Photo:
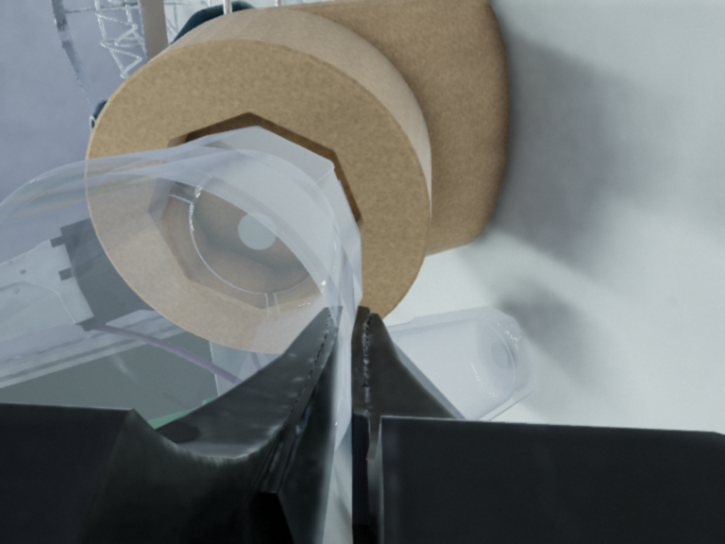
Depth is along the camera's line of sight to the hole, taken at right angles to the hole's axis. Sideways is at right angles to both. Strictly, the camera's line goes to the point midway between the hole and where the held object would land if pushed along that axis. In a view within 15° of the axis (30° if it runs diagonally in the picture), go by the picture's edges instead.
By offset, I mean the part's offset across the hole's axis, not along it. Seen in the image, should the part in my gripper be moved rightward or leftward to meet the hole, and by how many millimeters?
Leftward, 2.4 mm

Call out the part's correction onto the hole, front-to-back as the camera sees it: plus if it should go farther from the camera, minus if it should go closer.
+3.0 mm

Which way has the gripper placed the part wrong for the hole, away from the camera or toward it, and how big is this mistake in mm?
Toward the camera, 3.0 mm.

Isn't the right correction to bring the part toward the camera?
No

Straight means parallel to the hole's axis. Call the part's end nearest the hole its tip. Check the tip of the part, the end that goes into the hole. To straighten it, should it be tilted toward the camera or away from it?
Toward the camera

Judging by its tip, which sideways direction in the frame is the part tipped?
Right

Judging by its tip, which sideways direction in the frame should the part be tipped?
Left
